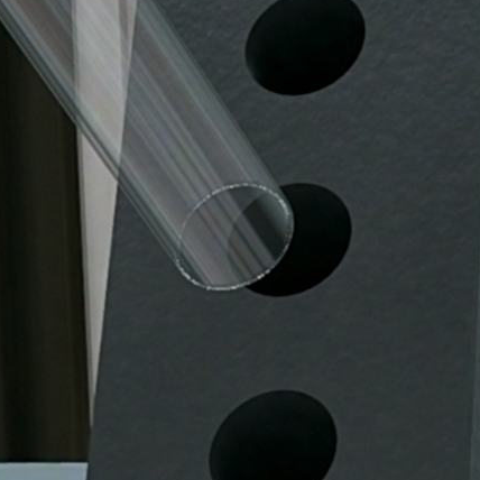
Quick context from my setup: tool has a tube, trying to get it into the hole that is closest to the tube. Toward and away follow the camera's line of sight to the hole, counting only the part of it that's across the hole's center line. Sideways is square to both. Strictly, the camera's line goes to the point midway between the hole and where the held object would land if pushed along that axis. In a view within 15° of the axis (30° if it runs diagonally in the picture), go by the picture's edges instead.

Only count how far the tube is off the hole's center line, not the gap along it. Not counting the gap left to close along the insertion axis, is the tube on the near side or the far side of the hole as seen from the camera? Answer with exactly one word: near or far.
near
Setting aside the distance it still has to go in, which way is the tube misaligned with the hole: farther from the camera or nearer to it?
Nearer
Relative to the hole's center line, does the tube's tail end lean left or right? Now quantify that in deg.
0 deg
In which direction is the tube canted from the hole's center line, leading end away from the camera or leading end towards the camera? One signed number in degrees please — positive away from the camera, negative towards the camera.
-1
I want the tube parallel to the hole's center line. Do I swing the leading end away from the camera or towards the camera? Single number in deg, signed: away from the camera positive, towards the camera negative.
1
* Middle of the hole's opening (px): (289, 239)
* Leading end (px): (234, 235)
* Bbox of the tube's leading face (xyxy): [174, 181, 293, 291]
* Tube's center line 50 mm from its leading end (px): (113, 59)
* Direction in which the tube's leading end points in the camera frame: [0.29, 0.54, 0.79]
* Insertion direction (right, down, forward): [0.28, 0.53, 0.80]
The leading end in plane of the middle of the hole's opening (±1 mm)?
No
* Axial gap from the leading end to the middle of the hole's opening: 13.2 mm
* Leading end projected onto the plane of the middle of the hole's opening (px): (262, 277)
